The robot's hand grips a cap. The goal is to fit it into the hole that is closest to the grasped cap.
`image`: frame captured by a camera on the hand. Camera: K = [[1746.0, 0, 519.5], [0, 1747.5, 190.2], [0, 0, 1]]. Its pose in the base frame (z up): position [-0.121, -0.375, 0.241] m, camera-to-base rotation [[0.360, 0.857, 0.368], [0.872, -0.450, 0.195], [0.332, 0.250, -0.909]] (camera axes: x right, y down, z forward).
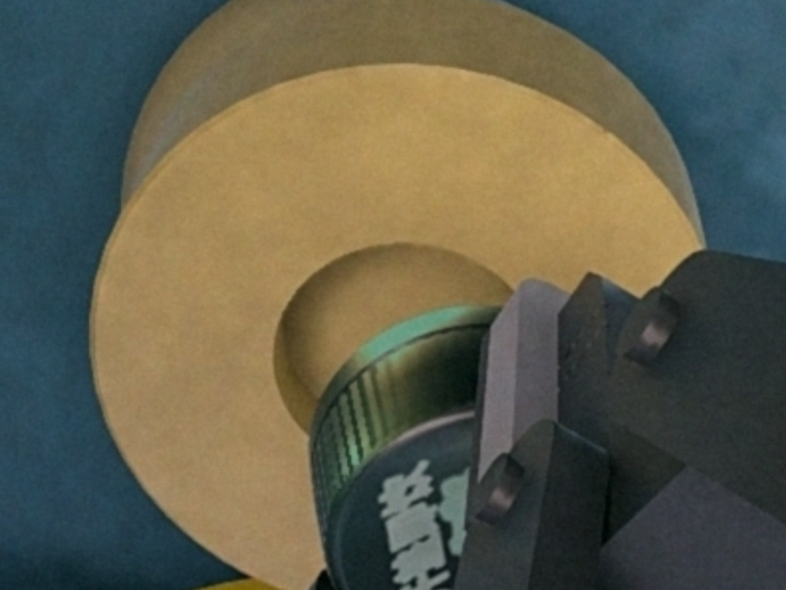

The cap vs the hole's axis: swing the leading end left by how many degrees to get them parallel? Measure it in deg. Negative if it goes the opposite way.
-12
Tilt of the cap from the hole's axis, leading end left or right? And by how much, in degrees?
12° left
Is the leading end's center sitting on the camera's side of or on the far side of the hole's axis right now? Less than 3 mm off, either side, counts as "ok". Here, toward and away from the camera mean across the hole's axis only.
camera's side
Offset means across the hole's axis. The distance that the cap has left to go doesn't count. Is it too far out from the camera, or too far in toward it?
Too far in toward the camera, 12.4 mm.
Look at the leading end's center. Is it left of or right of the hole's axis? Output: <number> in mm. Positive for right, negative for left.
+6.4
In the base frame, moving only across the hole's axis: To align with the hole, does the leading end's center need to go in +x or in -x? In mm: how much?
8.4 mm +x
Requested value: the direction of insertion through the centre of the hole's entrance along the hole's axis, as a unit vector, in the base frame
[-0.03, 0.36, -0.93]
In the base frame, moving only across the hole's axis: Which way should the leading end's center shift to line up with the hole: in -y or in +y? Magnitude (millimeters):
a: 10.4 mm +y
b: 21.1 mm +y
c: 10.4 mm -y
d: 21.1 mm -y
c
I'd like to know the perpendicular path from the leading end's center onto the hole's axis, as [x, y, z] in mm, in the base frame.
[8.4, -10.4, -4.2]
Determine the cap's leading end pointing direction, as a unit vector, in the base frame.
[-0.17, 0.19, -0.97]
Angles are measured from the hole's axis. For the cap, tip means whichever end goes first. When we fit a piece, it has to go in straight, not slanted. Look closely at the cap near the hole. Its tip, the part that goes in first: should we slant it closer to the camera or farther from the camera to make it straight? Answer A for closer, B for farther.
B
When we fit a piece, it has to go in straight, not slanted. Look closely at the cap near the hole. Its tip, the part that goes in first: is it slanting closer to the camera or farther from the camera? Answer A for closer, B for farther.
A
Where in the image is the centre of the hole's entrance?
[406, 362]
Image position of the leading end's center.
[460, 432]
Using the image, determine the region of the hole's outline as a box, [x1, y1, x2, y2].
[272, 242, 540, 475]
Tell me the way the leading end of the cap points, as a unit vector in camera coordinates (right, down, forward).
[-0.22, -0.48, 0.85]
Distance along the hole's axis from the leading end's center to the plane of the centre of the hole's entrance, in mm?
34.2 mm
